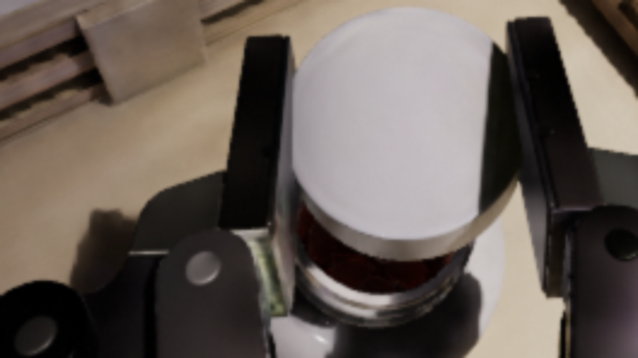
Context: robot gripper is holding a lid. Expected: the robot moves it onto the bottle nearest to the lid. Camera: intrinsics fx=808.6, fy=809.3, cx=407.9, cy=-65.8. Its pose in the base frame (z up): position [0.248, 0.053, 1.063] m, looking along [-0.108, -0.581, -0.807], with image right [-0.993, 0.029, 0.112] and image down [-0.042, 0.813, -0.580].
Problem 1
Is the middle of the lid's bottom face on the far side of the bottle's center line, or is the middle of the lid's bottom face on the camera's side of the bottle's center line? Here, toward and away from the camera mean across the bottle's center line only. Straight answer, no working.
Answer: far side
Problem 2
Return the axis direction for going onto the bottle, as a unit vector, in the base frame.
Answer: [0.00, 0.00, -1.00]
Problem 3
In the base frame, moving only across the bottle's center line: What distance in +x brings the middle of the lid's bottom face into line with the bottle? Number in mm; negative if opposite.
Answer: 3.4
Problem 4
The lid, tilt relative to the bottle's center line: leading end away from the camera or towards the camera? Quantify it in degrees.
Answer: away, 2.4°
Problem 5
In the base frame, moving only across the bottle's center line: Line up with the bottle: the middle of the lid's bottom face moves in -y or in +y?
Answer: +y
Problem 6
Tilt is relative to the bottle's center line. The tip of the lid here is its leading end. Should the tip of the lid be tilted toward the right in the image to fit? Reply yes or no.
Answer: no
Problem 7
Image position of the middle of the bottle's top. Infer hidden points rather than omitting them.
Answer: [381, 201]
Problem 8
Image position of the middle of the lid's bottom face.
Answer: [407, 139]
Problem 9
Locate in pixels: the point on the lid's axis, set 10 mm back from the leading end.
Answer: [405, 115]
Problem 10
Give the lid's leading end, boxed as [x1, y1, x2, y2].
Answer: [291, 35, 523, 260]
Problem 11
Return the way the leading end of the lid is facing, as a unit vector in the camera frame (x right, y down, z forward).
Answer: [0.03, 0.58, 0.81]
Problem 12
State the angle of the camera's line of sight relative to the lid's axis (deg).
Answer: 21.3°
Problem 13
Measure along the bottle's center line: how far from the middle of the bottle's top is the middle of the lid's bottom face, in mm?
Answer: 12.4 mm
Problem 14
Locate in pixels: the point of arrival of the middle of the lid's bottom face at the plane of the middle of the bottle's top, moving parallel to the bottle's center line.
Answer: [399, 164]
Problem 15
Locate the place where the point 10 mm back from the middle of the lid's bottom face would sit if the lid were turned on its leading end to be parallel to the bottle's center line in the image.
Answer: [413, 115]
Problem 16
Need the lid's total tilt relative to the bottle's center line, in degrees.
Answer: 8.0°
